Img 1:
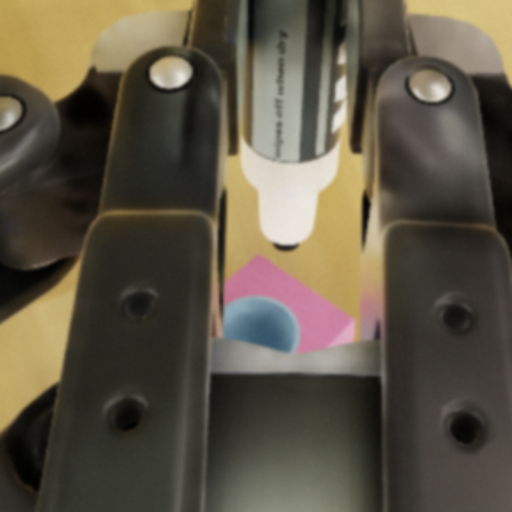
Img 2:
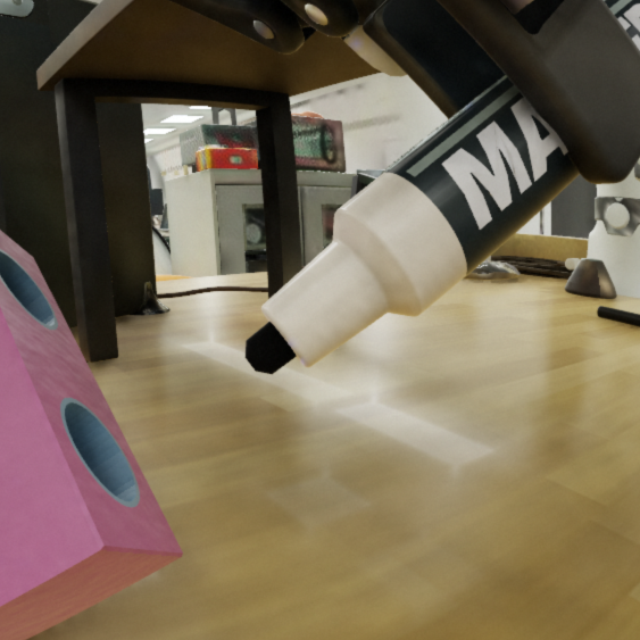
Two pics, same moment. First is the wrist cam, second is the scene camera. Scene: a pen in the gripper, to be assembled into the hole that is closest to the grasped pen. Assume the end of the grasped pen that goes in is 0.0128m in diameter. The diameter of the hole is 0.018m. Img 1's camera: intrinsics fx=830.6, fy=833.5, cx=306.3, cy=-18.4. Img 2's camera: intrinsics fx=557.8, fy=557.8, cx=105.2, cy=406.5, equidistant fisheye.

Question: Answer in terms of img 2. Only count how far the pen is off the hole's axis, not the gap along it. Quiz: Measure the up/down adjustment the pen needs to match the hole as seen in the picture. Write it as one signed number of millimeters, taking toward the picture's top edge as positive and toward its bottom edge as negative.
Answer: +2 mm
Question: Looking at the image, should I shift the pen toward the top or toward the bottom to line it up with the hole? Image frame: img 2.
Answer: Shift it toward the top of the image.
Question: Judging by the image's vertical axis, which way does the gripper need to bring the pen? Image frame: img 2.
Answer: Up
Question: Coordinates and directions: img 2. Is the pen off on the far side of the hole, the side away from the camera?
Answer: No
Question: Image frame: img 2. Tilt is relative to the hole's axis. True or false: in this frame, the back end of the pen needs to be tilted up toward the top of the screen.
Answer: False
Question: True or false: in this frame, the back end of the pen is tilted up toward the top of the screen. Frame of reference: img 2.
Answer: True
